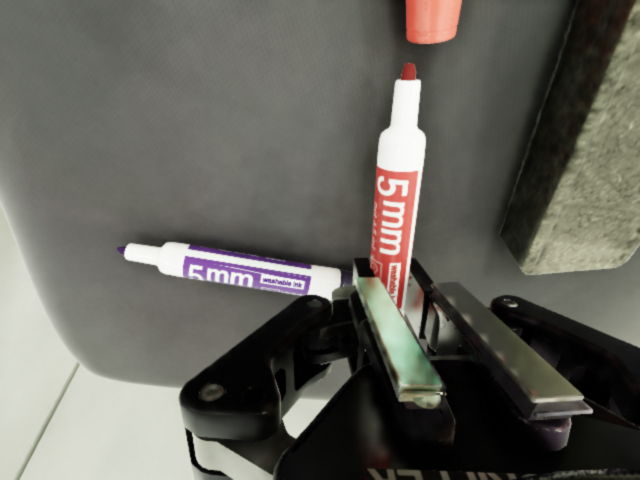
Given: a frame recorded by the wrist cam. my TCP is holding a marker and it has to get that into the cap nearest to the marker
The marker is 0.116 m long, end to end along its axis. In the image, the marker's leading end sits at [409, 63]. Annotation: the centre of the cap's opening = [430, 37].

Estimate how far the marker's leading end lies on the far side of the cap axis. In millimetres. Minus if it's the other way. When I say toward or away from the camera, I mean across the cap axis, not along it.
-4.4
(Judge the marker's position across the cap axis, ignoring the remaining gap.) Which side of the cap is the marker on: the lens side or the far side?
the lens side
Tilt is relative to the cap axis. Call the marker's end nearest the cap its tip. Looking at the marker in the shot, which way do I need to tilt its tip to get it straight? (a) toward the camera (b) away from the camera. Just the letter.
a
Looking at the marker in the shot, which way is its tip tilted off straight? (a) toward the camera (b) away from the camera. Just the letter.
b
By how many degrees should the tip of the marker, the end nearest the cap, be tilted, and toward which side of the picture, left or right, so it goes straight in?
3° to the left
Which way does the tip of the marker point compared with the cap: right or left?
Right
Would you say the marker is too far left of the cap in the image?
Yes
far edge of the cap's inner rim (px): [430, 32]
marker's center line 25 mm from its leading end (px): [402, 138]
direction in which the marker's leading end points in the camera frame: [-0.01, -0.88, -0.48]
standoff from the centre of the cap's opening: 6.3 mm
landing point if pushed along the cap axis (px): [410, 42]
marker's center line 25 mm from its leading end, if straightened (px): [406, 133]
